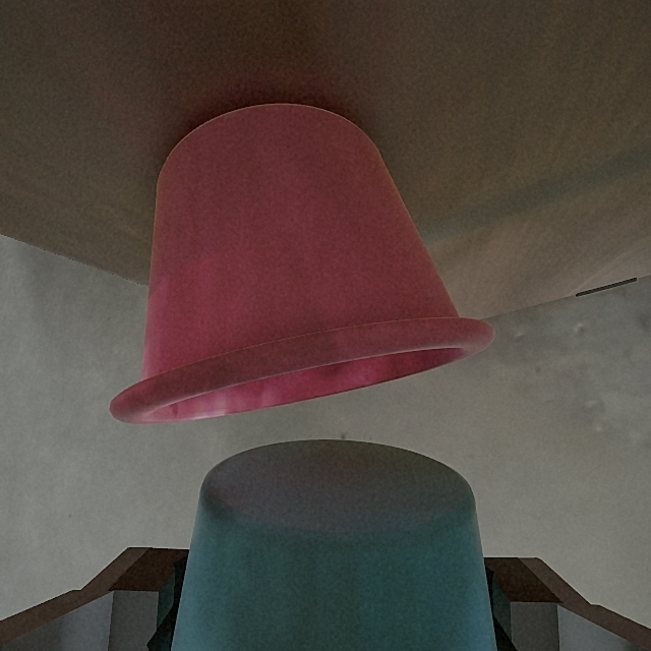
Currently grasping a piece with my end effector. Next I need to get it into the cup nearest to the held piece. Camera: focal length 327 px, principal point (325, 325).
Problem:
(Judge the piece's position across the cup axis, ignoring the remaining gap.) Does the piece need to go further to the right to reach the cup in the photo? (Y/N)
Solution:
N
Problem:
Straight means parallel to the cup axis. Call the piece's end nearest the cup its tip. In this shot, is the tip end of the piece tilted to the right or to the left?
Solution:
It's tilted to the right.
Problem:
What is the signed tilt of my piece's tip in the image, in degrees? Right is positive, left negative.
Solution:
13°
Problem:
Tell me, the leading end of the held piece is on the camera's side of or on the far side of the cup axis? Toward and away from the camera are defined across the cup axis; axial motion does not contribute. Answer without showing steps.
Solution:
Far side
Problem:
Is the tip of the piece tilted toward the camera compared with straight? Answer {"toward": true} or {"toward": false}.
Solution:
{"toward": true}
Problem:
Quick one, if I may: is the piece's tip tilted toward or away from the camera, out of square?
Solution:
Toward
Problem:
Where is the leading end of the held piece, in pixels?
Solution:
(336, 469)
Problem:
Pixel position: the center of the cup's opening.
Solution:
(314, 389)
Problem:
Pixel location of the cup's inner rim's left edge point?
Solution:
(167, 420)
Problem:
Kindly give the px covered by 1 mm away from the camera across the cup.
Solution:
0.4
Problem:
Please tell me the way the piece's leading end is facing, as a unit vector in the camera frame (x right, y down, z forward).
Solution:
[0.02, -1.00, 0.10]
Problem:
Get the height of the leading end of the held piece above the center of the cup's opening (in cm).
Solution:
1.7
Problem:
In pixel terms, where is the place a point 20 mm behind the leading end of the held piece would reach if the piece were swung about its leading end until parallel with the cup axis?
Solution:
(356, 571)
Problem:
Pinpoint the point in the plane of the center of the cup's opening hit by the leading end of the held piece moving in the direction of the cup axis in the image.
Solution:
(320, 391)
